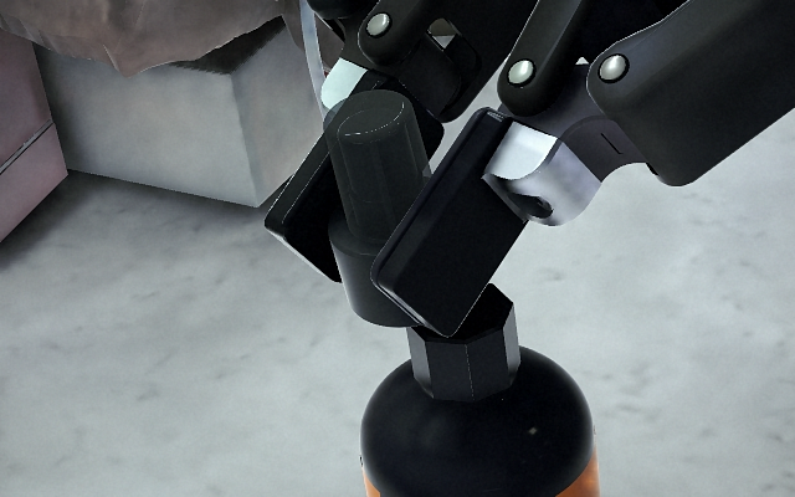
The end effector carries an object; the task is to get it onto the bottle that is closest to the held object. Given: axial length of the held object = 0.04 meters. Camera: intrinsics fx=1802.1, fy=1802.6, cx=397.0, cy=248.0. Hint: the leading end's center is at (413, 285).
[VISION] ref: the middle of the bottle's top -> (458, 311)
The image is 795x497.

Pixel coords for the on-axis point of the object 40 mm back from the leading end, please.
(366, 113)

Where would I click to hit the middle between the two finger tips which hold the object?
(351, 282)

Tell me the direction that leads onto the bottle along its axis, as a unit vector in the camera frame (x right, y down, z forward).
[0.14, 0.82, 0.56]

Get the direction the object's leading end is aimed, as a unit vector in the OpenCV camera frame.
[0.21, 0.78, 0.58]

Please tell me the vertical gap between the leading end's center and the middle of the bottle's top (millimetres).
3 mm

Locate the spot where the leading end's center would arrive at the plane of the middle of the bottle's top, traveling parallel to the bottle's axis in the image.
(415, 299)

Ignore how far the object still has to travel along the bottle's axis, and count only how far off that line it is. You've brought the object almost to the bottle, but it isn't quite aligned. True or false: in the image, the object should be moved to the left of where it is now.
False

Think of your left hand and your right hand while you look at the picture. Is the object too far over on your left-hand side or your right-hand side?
It's too far over on the left-hand side.

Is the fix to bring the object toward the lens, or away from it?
Toward the lens, 6 mm.

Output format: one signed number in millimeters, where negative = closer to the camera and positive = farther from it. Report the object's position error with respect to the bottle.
6

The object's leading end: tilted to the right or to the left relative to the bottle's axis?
Right

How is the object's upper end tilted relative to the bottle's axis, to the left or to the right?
Left

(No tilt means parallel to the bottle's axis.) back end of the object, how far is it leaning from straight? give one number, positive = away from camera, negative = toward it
-2°

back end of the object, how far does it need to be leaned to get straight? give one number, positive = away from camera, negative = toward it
+2°
